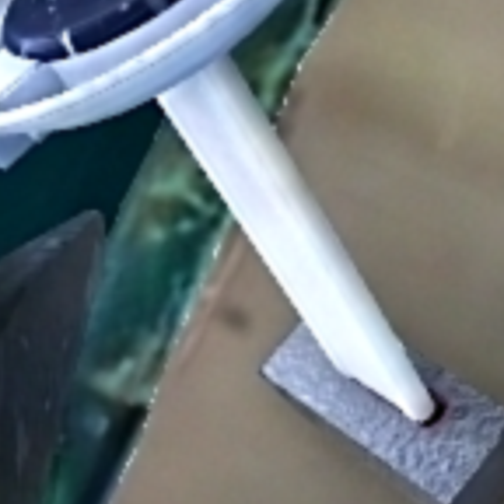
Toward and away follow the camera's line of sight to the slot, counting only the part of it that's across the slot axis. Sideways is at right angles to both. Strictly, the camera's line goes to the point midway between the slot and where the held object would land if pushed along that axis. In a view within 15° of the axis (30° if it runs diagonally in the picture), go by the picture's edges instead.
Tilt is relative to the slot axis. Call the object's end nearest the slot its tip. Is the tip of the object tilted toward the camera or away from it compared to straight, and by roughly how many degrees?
Toward the camera, 5°
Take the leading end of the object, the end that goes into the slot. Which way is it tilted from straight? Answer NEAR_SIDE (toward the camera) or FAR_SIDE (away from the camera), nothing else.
NEAR_SIDE
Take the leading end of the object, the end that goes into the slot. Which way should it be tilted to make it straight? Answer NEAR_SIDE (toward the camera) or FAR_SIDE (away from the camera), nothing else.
FAR_SIDE
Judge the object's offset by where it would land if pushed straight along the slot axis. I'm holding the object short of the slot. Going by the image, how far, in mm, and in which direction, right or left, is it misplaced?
2 mm, left
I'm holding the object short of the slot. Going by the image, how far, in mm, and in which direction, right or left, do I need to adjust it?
2 mm, right
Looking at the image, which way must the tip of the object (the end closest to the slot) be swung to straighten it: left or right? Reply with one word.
right
